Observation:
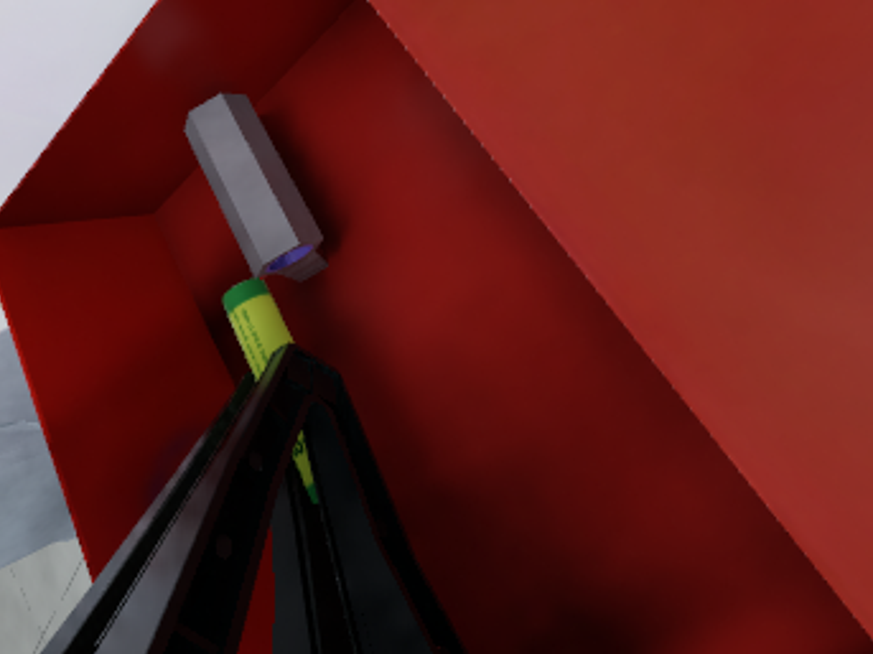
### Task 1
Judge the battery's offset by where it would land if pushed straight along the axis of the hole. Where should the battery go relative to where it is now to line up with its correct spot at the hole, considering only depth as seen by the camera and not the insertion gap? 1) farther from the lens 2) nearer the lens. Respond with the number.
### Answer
1
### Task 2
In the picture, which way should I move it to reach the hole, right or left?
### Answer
right
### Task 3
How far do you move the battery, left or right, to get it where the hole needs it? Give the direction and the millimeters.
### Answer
12.8 mm right
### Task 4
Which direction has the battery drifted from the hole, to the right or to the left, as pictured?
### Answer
It has drifted to the left.
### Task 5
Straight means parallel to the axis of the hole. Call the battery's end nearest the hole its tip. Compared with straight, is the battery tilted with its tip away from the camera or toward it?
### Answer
It's tilted with its tip away from the camera.
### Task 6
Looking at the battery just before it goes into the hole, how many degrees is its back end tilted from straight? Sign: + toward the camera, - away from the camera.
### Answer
+6.8°
